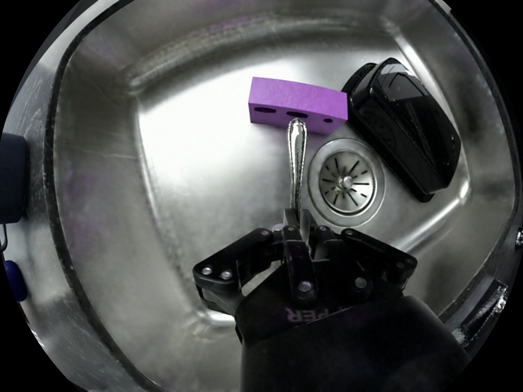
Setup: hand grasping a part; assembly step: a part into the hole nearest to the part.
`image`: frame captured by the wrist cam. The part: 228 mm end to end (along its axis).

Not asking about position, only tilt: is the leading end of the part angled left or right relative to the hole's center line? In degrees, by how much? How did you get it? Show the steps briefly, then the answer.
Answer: Leading end at (296, 118)
50 mm back along its center line: (296, 166)
If it were straight, that would be at (292, 166)
The difference has a component of 4.2 px right
At about 1.04 px/mm, that's 4.2 / 1.04 = 4.0 mm
Its rear end leans asin(4.0 / 50) = 5° that way, so its leading end points left
Final answer: left, 5 deg
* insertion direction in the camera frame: [0.12, -0.99, -0.01]
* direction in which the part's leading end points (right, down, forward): [0.04, -1.00, 0.00]
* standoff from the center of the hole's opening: 4.6 mm
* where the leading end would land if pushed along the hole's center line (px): (297, 114)
